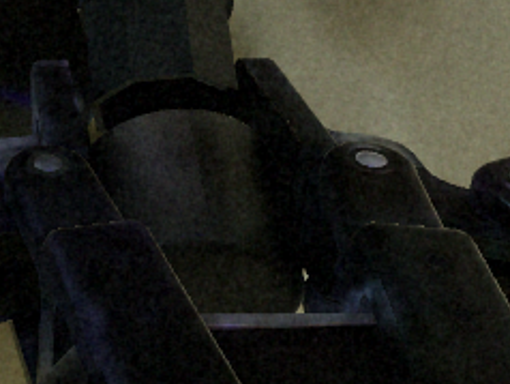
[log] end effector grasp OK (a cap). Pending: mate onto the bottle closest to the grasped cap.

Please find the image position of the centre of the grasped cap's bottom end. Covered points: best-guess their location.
[171, 174]

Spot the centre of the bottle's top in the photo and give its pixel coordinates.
[164, 111]

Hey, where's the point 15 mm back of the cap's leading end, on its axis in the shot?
[185, 248]

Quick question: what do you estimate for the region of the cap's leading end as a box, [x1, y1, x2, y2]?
[75, 108, 268, 232]

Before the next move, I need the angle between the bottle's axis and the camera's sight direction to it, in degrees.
62

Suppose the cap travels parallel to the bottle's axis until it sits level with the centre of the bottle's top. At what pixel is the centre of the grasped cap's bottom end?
[164, 109]

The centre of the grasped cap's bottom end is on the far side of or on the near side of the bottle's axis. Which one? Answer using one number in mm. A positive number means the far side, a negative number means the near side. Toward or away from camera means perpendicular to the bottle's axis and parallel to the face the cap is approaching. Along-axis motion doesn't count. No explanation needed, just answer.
-1.0

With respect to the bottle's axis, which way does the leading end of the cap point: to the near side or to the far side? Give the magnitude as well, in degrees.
15° to the far side

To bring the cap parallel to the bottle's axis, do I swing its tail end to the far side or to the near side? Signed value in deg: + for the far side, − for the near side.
+15

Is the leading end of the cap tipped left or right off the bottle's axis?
Left

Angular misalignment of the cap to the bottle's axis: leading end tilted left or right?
Left
